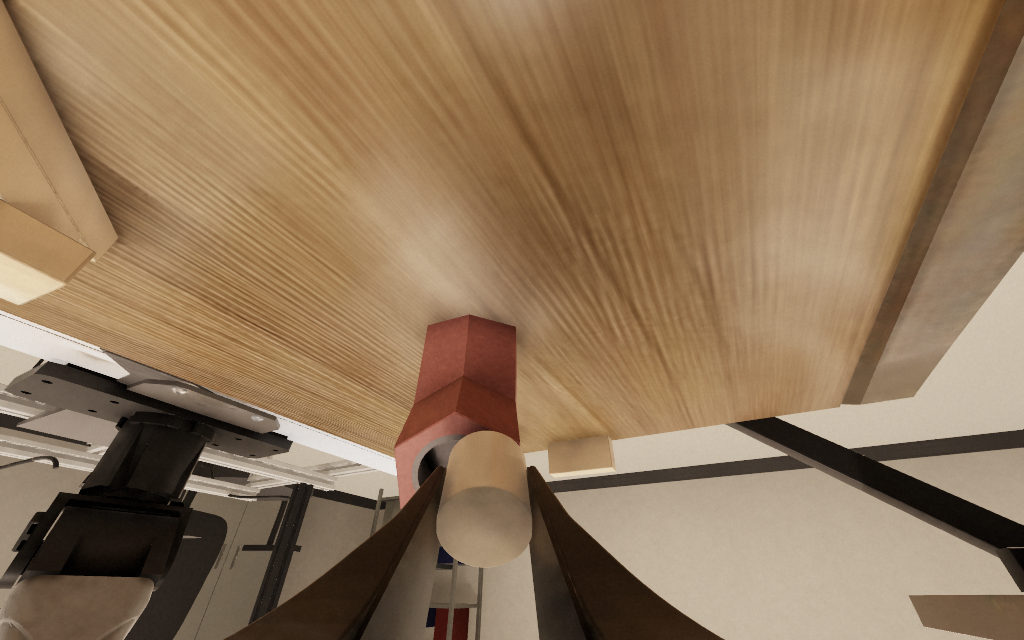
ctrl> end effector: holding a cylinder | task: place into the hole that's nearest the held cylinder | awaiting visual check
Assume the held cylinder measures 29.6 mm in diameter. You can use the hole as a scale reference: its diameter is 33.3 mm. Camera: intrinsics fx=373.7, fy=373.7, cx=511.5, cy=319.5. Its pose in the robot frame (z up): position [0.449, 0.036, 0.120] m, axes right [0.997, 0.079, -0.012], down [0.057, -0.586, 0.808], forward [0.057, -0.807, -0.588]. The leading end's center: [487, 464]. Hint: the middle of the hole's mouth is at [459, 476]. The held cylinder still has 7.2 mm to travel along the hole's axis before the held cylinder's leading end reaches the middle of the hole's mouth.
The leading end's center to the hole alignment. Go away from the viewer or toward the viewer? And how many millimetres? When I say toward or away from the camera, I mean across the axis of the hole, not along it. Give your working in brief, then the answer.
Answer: Leading end at [487, 464], hole at [459, 476]
Gap along the axis ≈ 7.2 mm
Pushed straight in, it lands at [487, 453]
Its miss has a component of 25.1 px toward the viewer
Scale that way ≈ 2.21 px/mm
Offset = 25.1 / 2.21 = 11.4 mm
Answer: 11.4 mm away
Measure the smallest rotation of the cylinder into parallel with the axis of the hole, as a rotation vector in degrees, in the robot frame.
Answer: [0, 0, 0]
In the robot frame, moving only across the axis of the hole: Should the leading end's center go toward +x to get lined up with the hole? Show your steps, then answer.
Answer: Move to the right ≈ -10.4 mm, along [1.00, -0.03, 0.02]
Move away from the viewer ≈ 11.3 mm, along [-0.04, -0.76, 0.64]
x: -10.4 × 1.0 + 11.3 × -0.04 = -10.9 mm
Answer: no
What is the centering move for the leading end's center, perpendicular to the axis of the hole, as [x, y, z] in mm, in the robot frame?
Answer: [-10.9, -8.4, 7.1]
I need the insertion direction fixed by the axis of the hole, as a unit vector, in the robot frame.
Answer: [0.00, -0.65, -0.76]
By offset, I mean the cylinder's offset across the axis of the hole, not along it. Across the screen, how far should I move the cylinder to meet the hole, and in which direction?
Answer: 10.4 mm to the left
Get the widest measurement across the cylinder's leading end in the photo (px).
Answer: 77
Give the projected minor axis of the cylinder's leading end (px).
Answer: 68
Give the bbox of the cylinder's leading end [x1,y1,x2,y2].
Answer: [448, 430, 525, 498]
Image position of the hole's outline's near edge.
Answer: [462, 439]
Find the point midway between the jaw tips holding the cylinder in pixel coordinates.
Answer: [483, 473]
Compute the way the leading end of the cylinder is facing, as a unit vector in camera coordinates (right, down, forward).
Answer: [-0.03, -0.25, 0.97]
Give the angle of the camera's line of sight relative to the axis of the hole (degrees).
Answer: 37
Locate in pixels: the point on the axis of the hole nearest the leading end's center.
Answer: [457, 489]
